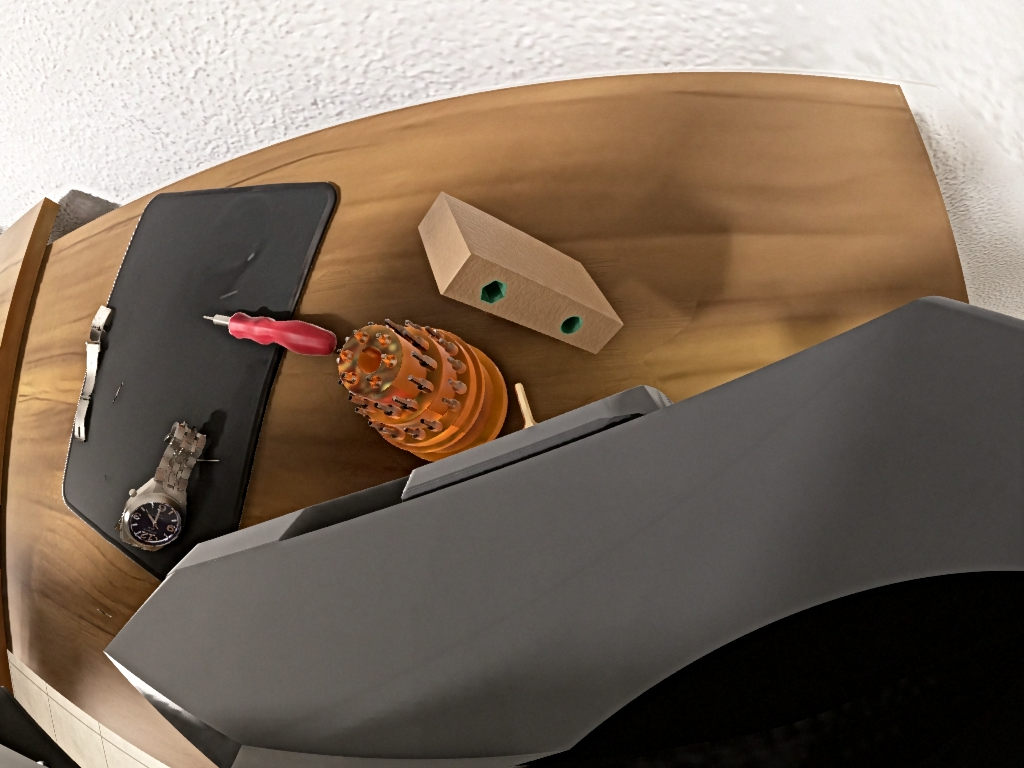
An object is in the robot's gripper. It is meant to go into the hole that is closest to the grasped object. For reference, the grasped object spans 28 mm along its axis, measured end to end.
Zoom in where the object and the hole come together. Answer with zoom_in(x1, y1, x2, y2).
zoom_in(380, 190, 630, 440)
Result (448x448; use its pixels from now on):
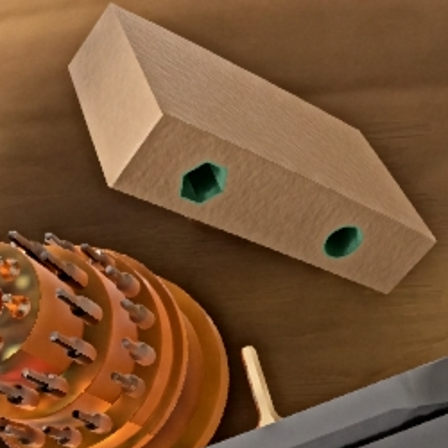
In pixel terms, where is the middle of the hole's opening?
[203, 183]
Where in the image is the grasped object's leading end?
[246, 346]
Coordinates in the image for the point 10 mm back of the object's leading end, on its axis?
[268, 418]
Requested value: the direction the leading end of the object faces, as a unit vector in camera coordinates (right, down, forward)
[-0.28, -0.91, 0.31]
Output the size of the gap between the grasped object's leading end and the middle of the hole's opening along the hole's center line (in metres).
0.0331 m
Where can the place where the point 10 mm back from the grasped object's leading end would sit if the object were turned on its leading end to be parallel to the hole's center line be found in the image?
[271, 405]
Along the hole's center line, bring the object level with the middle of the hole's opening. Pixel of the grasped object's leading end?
[179, 192]
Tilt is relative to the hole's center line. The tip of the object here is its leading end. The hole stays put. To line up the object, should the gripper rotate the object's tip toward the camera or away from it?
Rotate the tip 20° away from the camera.
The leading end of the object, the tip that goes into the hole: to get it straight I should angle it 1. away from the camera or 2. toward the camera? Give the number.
1
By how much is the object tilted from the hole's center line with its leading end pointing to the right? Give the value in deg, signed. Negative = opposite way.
7
